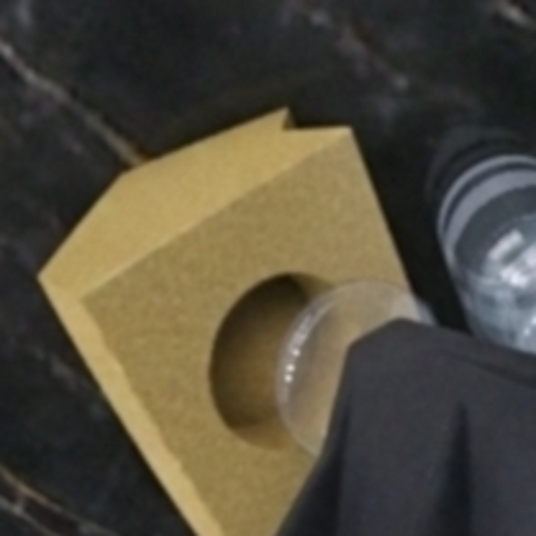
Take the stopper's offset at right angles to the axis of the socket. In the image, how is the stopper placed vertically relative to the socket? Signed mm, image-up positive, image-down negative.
+2.9 mm

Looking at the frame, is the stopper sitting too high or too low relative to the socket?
Too high

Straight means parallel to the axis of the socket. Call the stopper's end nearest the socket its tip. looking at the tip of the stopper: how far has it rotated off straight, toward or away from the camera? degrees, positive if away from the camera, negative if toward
+6°

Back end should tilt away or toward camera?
away

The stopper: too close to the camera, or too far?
Too far
